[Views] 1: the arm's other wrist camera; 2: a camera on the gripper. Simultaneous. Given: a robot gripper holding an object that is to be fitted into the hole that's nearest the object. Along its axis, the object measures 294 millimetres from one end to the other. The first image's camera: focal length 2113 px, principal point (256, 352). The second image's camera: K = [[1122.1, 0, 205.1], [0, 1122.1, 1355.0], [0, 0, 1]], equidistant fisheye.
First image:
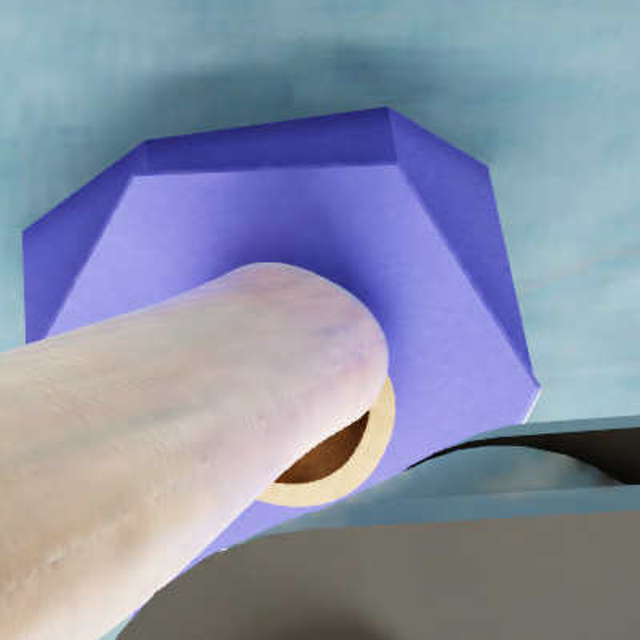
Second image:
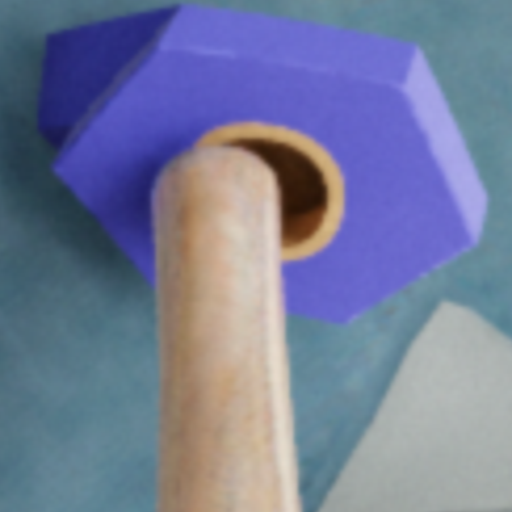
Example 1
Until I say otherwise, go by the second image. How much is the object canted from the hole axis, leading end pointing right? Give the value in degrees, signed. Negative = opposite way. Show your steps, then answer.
Leading end at (215, 194)
50 mm back along its center line: (222, 377)
If it were straight, that would be at (142, 372)
The difference has a component of 76.9 px right
At about 6.5 px/mm, that's 76.9 / 6.5 = 11.8 mm
Its back end leans asin(11.8 / 50) = 14° that way, so its leading end points left
Final answer: -14
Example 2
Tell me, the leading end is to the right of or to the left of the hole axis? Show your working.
Leading end at (215, 194), hole at (262, 195)
Gap along the axis ≈ 2.3 mm
Pushed straight in, it lands at (218, 187)
Its miss has a component of 44.2 px left
Scale that way ≈ 5.76 px/mm
Offset = 44.2 / 5.76 = 7.7 mm
Final answer: Left
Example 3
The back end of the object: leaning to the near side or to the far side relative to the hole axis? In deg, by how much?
Near side, 3°
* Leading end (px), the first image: (294, 345)
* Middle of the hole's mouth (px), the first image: (269, 396)
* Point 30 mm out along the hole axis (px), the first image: (246, 375)
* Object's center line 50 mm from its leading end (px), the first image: (213, 393)
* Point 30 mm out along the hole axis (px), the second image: (224, 293)
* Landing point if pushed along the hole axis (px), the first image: (295, 347)
